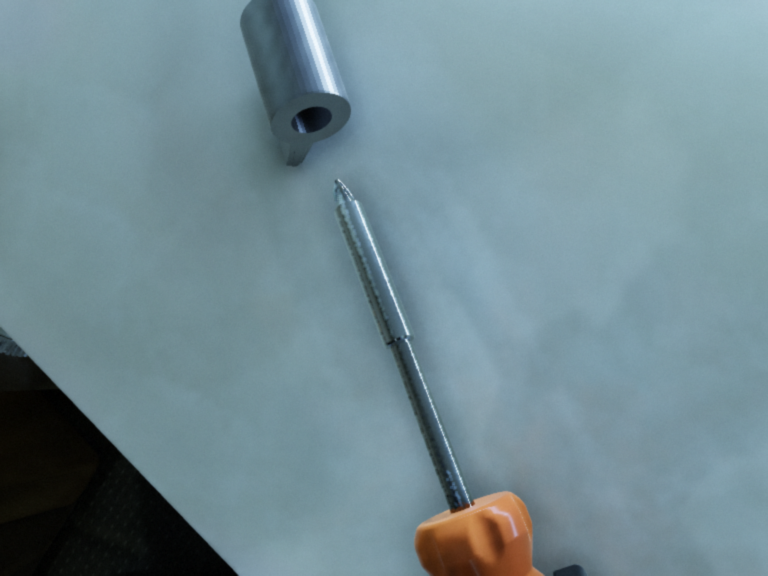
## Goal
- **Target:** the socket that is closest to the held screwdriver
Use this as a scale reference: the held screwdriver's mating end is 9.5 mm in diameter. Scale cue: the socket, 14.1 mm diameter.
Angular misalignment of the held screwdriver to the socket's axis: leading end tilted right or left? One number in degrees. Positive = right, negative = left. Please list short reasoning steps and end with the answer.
Leading end at (336, 180)
50 mm back along its center line: (390, 318)
If it were straight, that would be at (384, 325)
The difference has a component of 7.8 px right
At about 3.4 px/mm, that's 7.8 / 3.4 = 2.3 mm
Its back end leans asin(2.3 / 50) = 3° that way, so its leading end points left
=> -3
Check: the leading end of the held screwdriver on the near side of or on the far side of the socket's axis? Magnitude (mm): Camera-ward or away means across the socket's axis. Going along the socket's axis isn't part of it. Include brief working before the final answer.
Leading end at (336, 180), socket at (311, 120)
Gap along the axis ≈ 23.8 mm
Pushed straight in, it lands at (316, 117)
Its miss has a component of 0.8 px to the near side
Scale that way ≈ 1.75 px/mm
Offset = 0.8 / 1.75 = 0.5 mm
=> 0.5 mm to the near side
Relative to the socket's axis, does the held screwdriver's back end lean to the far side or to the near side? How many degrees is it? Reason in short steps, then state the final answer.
If it were straight, the held screwdriver would be seen about 63° from end-on
It's seen about 57° from end-on
Its back end leans 63 - 57 = 6° to the near side, so its leading end points to the far side
=> 6° to the near side
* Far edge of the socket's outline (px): (315, 131)
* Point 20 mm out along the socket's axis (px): (328, 172)
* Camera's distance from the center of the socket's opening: 18.0 cm
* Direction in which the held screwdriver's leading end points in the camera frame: [-0.34, -0.87, 0.34]
